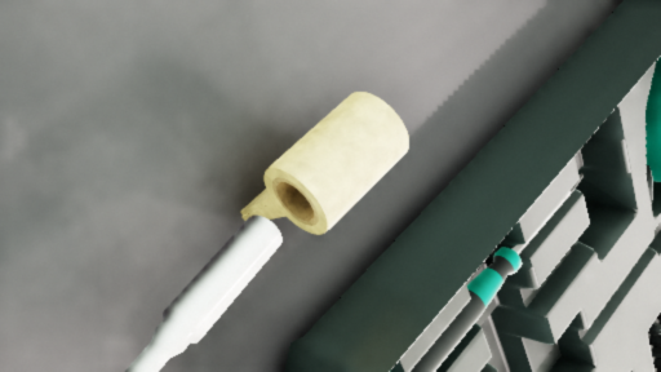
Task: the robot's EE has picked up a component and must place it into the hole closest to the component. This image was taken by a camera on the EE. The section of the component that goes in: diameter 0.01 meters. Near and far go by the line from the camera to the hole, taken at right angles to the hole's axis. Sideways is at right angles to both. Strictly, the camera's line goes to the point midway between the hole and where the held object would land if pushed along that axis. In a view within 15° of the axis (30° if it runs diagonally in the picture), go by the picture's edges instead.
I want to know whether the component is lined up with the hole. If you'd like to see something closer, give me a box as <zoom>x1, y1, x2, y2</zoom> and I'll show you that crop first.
<zoom>130, 150, 340, 360</zoom>
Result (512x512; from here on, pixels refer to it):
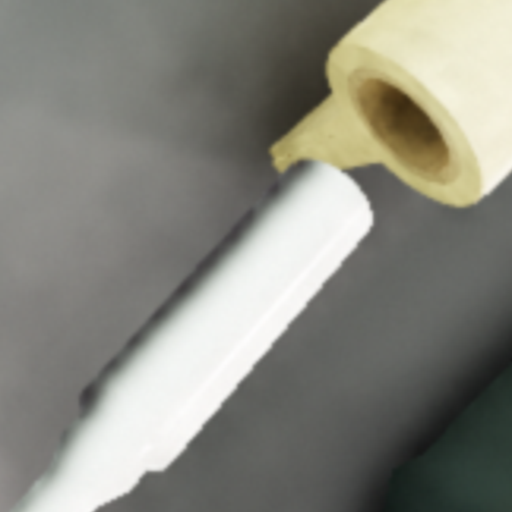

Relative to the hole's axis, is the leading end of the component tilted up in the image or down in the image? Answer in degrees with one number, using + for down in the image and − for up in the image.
-5

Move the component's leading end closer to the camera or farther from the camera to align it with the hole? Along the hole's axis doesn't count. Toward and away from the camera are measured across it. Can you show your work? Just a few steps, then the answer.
Leading end at (329, 197), hole at (403, 126)
Gap along the axis ≈ 9.8 mm
Pushed straight in, it lands at (396, 135)
Its miss has a component of 10.9 px farther from the camera
Scale that way ≈ 4.05 px/mm
Offset = 10.9 / 4.05 = 2.7 mm
=> Closer

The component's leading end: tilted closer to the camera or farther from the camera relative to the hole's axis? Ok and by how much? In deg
12 degrees farther

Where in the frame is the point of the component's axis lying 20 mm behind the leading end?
(207, 336)

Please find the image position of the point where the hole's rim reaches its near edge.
(422, 108)

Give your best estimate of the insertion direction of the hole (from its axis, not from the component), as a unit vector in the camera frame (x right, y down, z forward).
[0.65, -0.62, 0.45]

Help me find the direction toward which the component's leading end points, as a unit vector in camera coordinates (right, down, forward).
[0.50, -0.60, 0.62]

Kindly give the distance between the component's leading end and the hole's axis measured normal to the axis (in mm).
2.7
